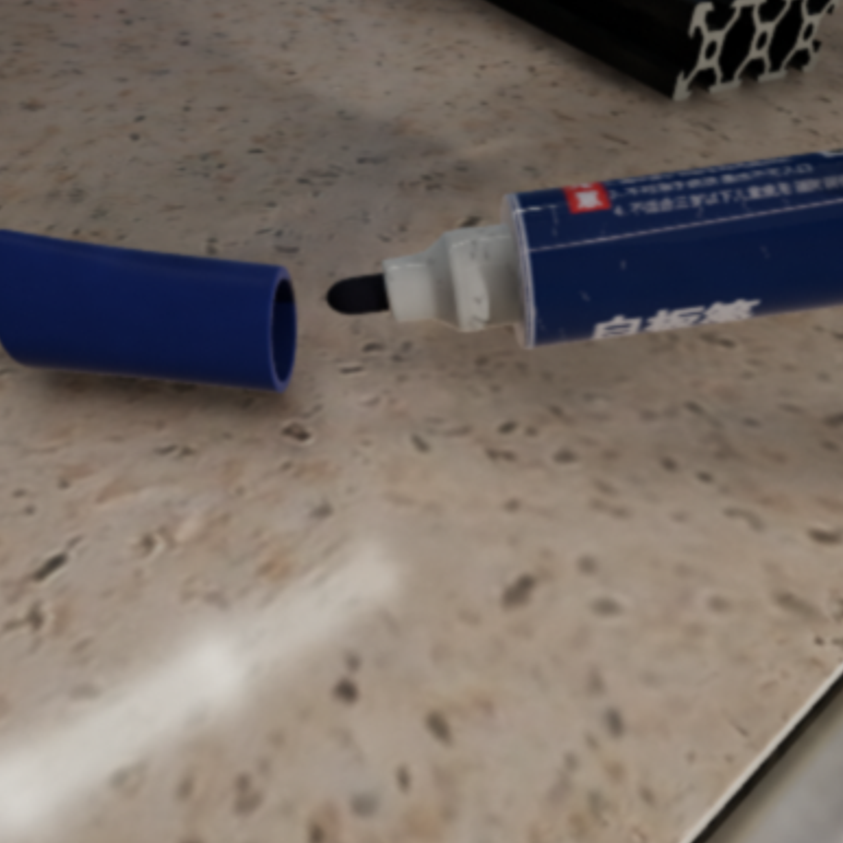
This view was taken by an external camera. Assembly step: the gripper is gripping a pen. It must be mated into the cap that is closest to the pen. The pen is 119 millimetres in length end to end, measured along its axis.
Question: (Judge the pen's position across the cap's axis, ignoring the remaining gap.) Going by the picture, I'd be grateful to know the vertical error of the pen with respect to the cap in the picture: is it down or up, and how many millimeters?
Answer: Up, 4 mm
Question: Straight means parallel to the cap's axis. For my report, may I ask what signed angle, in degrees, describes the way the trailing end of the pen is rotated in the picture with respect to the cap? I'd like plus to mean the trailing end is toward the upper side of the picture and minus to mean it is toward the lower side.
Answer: +13°
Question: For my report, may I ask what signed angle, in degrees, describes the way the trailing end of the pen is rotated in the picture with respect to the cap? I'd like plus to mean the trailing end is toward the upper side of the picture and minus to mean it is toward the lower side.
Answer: +13°
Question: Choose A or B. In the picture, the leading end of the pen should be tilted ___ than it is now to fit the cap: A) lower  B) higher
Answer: B
